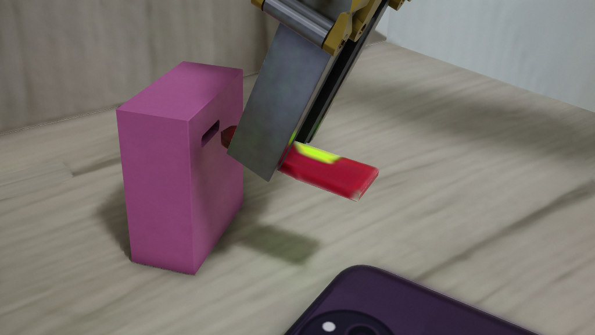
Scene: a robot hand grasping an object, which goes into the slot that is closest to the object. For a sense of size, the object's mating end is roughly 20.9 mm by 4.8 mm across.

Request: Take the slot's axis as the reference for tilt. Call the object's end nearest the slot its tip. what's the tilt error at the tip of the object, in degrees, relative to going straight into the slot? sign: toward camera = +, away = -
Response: -6.4°

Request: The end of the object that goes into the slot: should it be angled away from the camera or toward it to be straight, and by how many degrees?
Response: Toward the camera, 6.4°

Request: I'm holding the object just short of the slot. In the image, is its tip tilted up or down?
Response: Up

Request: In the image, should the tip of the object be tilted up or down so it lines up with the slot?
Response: down

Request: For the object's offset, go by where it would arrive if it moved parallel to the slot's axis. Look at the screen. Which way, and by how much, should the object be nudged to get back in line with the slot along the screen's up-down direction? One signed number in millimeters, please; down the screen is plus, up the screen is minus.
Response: +1.4 mm

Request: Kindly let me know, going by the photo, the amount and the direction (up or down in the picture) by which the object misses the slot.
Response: Up, 1.4 mm

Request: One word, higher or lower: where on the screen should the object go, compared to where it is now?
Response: lower
